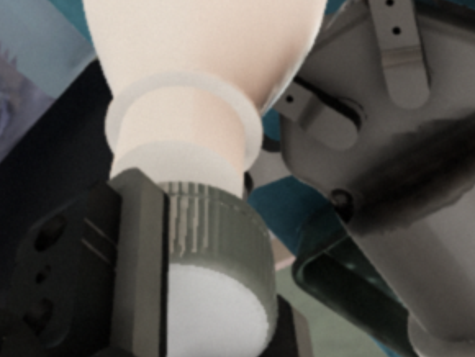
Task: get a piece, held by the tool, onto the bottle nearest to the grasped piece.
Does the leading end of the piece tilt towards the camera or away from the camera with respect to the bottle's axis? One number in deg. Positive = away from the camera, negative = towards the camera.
+1
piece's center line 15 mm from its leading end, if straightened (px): [171, 317]
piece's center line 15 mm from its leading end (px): [176, 316]
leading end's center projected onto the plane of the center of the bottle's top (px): [187, 198]
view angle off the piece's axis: 48 deg
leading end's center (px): [181, 246]
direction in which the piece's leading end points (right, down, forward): [0.01, -0.54, 0.84]
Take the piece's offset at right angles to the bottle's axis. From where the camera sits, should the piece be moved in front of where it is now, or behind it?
in front
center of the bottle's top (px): [175, 190]
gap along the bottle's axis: 11.6 mm
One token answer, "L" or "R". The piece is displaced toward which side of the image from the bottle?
R
